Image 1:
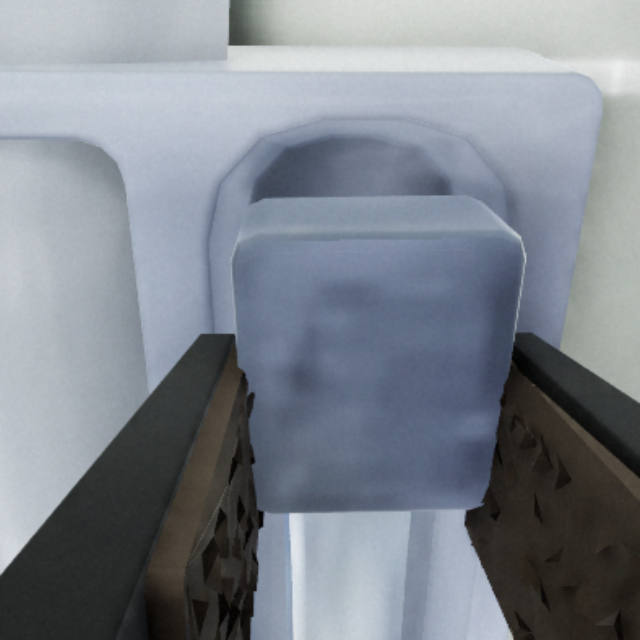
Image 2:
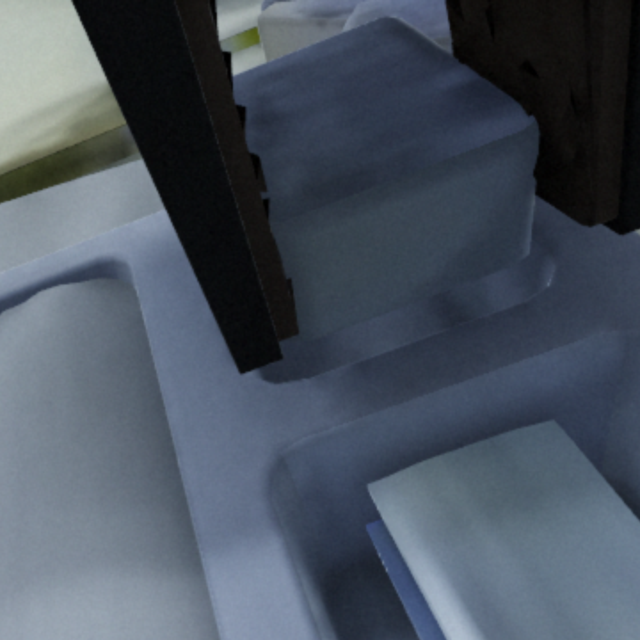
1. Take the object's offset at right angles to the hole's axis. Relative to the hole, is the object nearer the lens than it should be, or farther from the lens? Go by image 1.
Farther

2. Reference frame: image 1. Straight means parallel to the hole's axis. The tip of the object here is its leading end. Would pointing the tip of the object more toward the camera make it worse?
Yes
